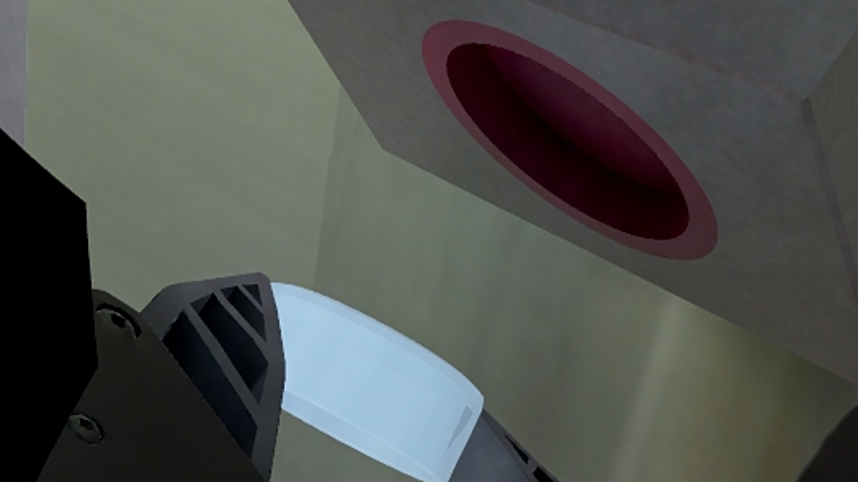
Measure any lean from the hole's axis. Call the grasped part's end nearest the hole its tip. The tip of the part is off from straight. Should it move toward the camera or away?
away
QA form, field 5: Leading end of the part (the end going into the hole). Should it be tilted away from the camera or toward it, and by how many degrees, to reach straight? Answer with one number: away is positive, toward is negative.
2°
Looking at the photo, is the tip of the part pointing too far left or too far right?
It's pointing too far left.
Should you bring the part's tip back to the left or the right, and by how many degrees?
The right, 10°
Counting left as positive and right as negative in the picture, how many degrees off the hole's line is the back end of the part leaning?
-10°
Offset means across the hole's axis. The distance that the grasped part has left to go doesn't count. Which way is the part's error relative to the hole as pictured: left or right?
Left
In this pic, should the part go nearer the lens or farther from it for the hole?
Nearer
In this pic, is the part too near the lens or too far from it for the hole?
Too far
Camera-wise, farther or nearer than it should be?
Farther
